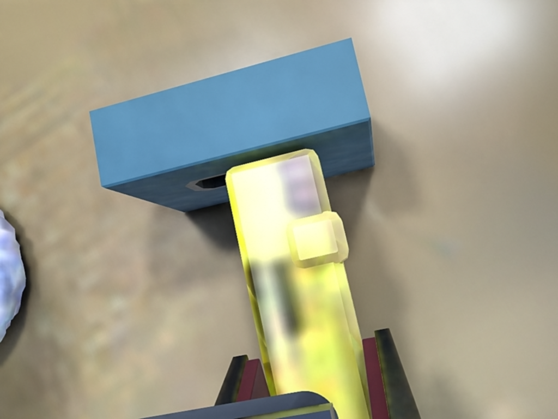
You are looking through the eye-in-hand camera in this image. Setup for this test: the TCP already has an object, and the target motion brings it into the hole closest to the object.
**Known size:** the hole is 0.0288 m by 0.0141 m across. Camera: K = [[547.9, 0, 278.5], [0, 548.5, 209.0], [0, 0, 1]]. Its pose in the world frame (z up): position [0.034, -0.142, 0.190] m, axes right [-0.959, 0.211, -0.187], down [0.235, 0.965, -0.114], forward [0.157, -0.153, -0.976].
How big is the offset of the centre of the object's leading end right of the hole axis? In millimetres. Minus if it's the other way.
+8

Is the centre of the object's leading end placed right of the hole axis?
Yes

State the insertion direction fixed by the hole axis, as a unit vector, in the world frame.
[-0.01, -1.00, 0.00]

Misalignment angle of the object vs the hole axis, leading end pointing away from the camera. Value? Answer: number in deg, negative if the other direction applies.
+1

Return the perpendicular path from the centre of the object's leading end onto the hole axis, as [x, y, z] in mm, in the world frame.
[11.6, -0.1, -19.2]

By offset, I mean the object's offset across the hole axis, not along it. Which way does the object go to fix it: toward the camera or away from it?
Away from the camera, 21 mm.

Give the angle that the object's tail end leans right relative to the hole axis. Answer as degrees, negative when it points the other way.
+1

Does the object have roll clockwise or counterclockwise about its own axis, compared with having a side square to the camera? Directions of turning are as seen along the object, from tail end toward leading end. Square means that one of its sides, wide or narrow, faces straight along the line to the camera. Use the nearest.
Counterclockwise

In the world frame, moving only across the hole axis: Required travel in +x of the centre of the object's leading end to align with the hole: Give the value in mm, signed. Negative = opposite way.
+12

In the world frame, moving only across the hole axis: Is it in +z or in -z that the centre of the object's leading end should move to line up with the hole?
-z
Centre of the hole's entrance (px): (244, 175)
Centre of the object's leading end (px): (270, 160)
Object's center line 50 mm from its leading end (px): (313, 354)
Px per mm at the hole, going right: 3.4
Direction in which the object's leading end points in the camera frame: [-0.21, -0.96, 0.16]
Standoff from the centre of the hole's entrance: 2 mm
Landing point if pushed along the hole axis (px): (268, 151)
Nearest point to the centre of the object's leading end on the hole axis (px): (246, 182)
